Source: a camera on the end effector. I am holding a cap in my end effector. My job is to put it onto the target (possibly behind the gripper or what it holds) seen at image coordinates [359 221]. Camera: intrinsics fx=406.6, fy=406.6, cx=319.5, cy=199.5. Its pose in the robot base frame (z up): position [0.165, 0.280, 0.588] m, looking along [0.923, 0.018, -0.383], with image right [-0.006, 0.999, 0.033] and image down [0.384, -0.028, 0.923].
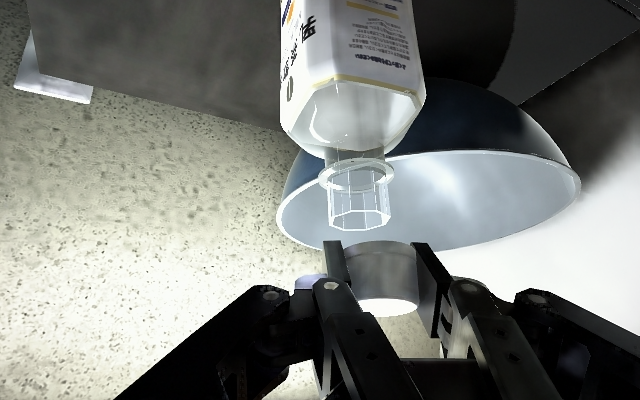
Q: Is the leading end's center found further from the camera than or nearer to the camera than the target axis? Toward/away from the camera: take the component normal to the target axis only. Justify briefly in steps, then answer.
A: Leading end at (376, 255), target at (359, 221)
Gap along the axis ≈ 14.5 mm
Pushed straight on, it lands at (373, 221)
Its miss has a component of 1.6 px further from the camera
Scale that way ≈ 0.78 px/mm
Offset = 1.6 / 0.78 = 2.1 mm
=> further
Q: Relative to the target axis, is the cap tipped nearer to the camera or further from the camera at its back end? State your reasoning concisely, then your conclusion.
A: If it were straight, the cap would be seen about 76° from end-on
It's seen about 69° from end-on
Its back end leans 76 - 69 = 7° nearer to the camera, so its leading end points further from the camera
=> nearer
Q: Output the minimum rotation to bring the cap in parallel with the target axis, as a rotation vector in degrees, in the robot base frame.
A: [-2, 7, 0]
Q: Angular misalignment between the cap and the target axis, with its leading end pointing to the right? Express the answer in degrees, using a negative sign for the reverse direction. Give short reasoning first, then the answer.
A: Leading end at (376, 255)
20 mm back along its center line: (379, 304)
If it were straight, that would be at (380, 305)
The difference has a component of 0.9 px to the left
At about 2.61 px/mm, that's 0.9 / 2.61 = 0.3 mm
Its back end leans asin(0.3 / 20) = 1° that way, so its leading end points to the right
=> 1
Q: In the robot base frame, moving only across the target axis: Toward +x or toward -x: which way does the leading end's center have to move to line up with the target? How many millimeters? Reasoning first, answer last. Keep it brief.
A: Move to the right ≈ -6.0 mm, along [-0.14, 0.99, 0.00]
Move further from the camera ≈ -2.0 mm, along [0.99, 0.14, 0.00]
x: -6.0 × -0.14 + -2.0 × 0.99 = -1.1 mm
=> -x, 1.1 mm
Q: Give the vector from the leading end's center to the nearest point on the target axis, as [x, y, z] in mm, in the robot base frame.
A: [-1.2, -6.2, 0.0]
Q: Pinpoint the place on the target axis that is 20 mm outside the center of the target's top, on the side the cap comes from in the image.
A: (362, 268)
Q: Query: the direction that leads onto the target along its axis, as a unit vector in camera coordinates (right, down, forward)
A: [-0.03, -0.92, 0.38]
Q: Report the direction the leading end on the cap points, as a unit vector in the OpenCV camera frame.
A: [0.00, -0.87, 0.49]
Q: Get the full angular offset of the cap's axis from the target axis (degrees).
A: 7°
